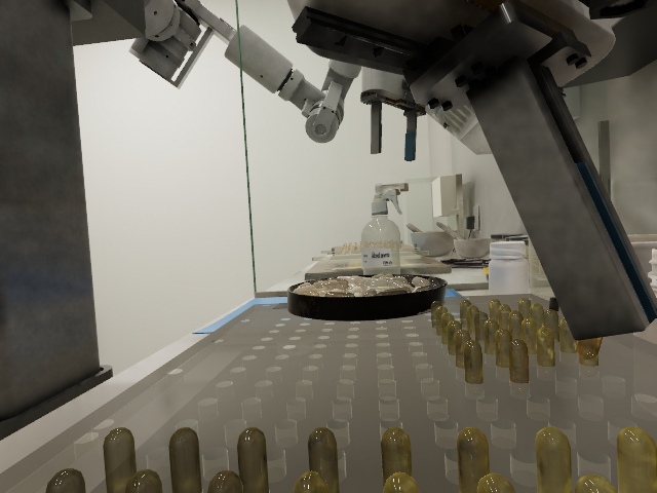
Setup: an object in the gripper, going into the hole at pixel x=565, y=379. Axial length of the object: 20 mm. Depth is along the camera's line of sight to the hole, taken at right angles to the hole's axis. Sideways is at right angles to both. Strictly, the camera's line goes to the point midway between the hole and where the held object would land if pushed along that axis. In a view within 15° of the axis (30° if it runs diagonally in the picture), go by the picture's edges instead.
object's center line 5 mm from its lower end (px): (588,344)
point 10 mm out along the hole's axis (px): (564,351)
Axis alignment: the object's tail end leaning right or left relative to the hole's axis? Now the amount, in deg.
right, 13°
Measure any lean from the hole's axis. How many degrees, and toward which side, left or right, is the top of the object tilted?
13 degrees, right
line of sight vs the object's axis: 68°
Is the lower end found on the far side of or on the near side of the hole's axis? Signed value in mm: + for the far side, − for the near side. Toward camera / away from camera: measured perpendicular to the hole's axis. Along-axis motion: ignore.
-0.7
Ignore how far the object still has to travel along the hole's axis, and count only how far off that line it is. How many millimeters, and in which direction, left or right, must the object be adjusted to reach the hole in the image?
5.9 mm, left
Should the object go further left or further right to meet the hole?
left
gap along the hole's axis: 8.4 mm
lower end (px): (585,358)
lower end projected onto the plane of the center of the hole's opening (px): (586,382)
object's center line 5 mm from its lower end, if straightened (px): (584,343)
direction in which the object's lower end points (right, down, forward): [-0.08, 0.97, 0.24]
